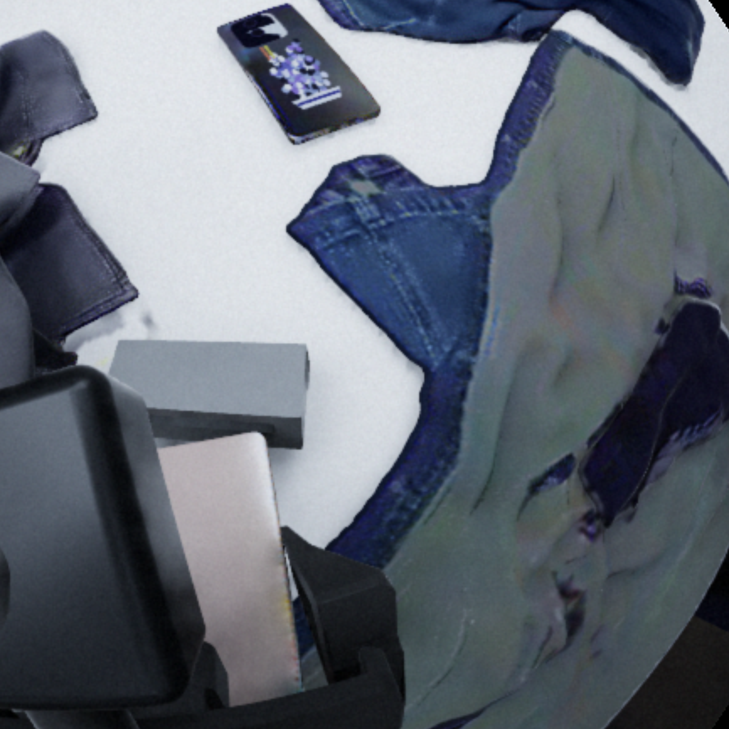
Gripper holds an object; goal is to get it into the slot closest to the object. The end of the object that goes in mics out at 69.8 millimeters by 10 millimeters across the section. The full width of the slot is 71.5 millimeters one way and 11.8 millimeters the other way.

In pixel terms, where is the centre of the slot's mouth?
(201, 423)
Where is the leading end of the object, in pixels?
(192, 445)
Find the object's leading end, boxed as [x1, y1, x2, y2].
[124, 429, 261, 459]
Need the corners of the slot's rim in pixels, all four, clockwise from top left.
(130, 413), (274, 423), (275, 433), (138, 422)
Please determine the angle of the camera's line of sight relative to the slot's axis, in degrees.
69.1
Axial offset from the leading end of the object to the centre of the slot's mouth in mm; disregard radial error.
12.5 mm
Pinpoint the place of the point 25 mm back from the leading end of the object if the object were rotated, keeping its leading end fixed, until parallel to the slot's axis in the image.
(182, 496)
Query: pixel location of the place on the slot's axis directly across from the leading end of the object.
(197, 447)
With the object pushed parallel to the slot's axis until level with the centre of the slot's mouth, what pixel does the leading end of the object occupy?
(197, 421)
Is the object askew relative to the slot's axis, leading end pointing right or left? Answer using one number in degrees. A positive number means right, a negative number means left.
-14.9
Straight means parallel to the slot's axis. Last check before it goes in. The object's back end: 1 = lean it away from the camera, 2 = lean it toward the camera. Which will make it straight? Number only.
1
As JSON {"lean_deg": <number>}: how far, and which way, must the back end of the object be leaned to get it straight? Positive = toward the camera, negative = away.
{"lean_deg": -6.0}
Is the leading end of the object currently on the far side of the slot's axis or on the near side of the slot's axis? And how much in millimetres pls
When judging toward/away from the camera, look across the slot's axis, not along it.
Hard to tell from this view: somewhere between 3.0 mm to the near side and 7.0 mm to the far side. I'd look again from closer, or from another side.
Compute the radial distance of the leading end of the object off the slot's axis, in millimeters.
2.7
